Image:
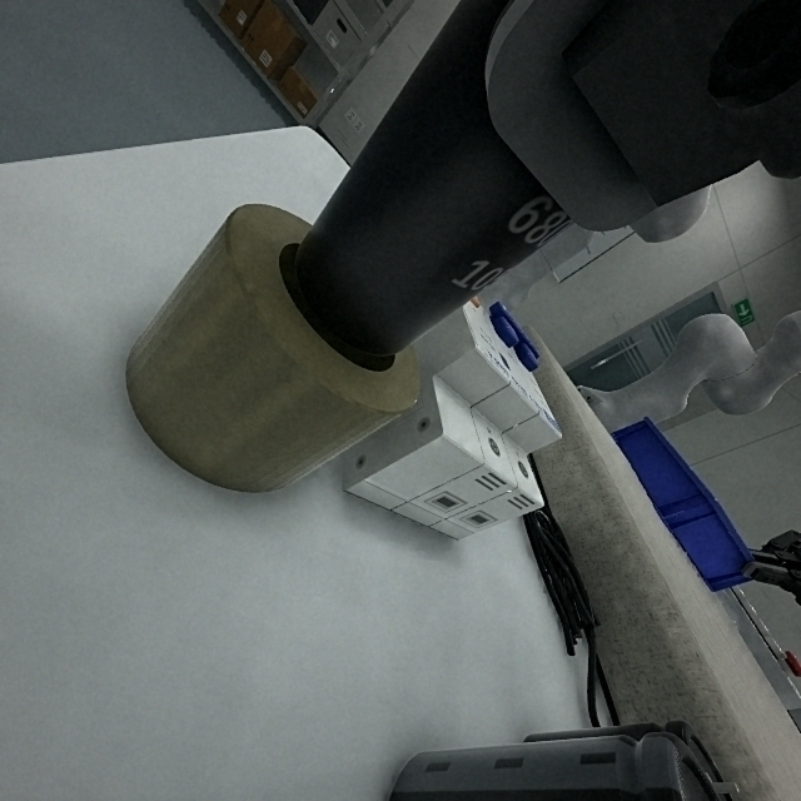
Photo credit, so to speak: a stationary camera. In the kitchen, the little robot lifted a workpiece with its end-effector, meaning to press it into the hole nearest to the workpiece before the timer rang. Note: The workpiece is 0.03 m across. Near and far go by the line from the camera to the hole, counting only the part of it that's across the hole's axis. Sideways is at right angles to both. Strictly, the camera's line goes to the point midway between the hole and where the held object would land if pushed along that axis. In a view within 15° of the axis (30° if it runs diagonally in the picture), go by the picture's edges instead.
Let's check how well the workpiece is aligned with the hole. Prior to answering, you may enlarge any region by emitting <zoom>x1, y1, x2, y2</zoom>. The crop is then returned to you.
<zoom>190, 70, 600, 480</zoom>
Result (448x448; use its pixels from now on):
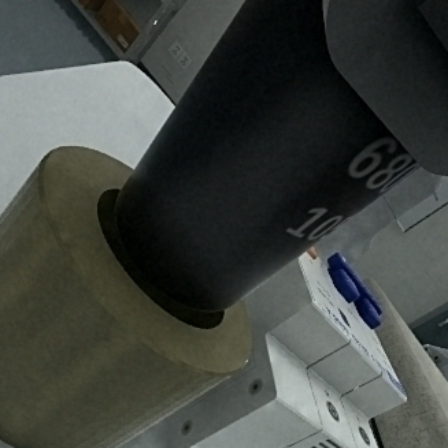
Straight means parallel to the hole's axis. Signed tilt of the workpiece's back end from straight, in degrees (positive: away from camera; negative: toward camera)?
-16.2°
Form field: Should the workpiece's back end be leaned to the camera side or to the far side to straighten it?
The back end should be leaned 16.2° to the far side.
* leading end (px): (184, 246)
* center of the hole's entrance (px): (169, 258)
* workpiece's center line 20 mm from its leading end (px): (252, 175)
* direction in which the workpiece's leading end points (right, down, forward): [-0.63, 0.38, 0.68]
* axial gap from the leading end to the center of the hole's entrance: 4.3 mm
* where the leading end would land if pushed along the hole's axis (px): (169, 259)
